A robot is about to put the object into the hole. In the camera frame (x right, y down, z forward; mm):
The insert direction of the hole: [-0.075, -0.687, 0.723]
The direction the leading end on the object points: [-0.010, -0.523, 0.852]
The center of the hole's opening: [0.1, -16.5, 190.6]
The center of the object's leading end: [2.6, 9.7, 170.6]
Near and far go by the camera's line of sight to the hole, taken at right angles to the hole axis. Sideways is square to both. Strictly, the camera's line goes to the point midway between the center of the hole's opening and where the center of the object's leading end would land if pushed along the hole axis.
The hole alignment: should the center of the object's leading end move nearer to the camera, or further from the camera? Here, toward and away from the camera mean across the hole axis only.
nearer
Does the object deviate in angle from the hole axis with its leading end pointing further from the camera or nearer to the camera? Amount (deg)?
further, 12°
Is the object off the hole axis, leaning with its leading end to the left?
no
